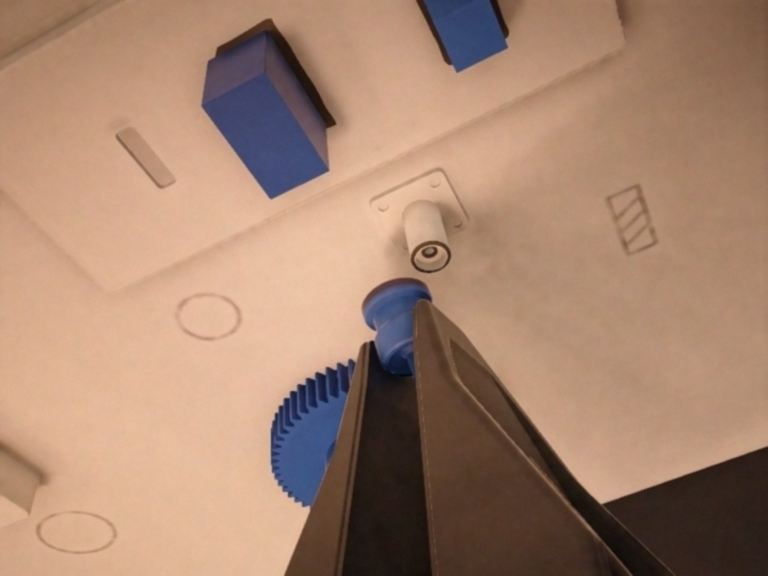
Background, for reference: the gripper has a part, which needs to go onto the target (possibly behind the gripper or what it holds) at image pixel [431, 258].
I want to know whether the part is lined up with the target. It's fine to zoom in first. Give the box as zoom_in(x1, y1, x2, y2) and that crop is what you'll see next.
zoom_in(270, 200, 480, 410)
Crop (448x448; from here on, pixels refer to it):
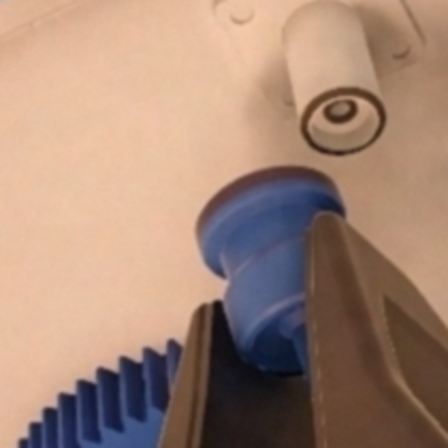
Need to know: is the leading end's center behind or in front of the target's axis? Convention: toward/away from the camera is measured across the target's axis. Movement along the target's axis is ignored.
Behind
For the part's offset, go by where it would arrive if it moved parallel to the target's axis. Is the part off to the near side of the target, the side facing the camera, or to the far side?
far
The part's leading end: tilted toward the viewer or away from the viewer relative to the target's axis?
Toward
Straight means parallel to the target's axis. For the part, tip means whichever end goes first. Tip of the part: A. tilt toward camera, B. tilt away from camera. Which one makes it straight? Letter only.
B
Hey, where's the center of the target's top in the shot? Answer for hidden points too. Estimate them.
[343, 124]
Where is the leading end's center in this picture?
[266, 212]
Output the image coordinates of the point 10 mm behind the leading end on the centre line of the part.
[295, 293]
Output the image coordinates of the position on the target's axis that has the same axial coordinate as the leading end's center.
[350, 153]
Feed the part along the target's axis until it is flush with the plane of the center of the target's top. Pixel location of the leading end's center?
[261, 183]
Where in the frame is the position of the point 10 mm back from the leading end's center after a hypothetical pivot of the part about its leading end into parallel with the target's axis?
[278, 284]
